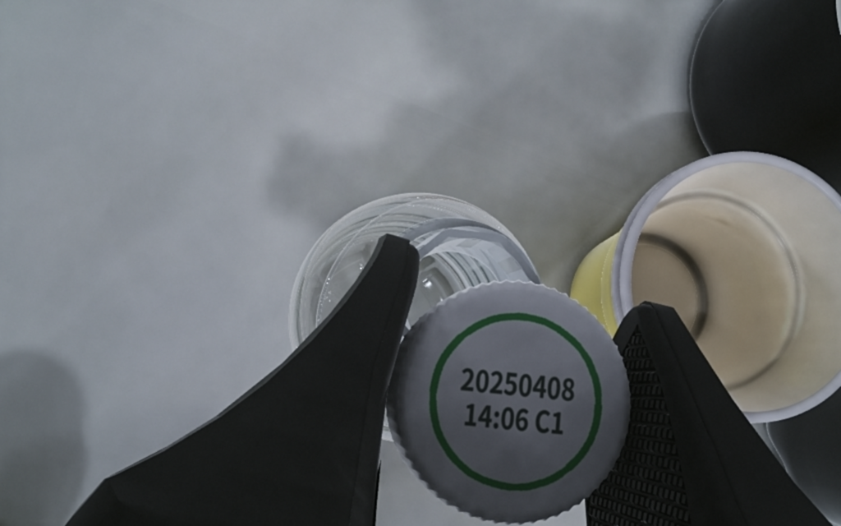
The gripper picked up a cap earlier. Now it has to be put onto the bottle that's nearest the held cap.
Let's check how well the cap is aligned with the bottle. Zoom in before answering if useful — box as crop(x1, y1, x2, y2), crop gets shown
crop(260, 66, 720, 526)
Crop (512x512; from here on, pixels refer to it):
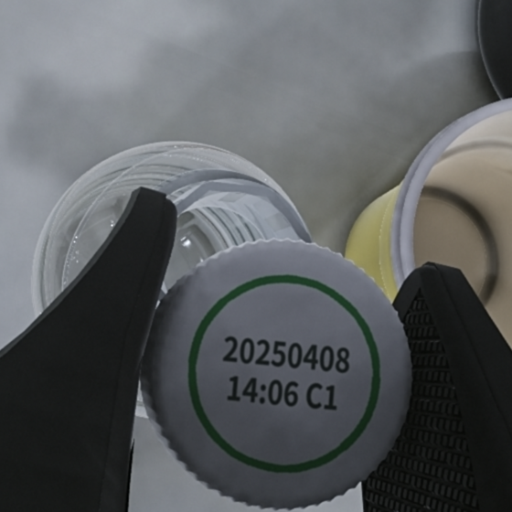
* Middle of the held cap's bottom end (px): (261, 370)
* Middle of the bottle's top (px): (233, 263)
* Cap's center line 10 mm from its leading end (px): (277, 371)
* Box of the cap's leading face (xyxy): [139, 248, 380, 495]
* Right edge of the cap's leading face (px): (381, 369)
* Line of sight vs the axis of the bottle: 11°
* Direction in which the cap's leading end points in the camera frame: [-0.11, 0.12, 0.99]
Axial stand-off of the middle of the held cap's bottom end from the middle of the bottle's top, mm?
Unclear when looking along the axis: probably 18 to 34 mm. A look from the side would settle it.
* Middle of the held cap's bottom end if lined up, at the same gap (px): (262, 255)
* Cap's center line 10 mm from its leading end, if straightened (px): (279, 374)
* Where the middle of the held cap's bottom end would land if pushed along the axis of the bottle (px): (231, 362)
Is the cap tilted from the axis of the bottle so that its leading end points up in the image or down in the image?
Down
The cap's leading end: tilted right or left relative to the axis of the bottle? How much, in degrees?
Right, 1°
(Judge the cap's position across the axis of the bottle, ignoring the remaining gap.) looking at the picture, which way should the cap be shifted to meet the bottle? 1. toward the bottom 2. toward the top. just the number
2
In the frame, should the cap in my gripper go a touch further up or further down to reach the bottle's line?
up
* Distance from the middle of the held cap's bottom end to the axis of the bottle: 14.5 mm
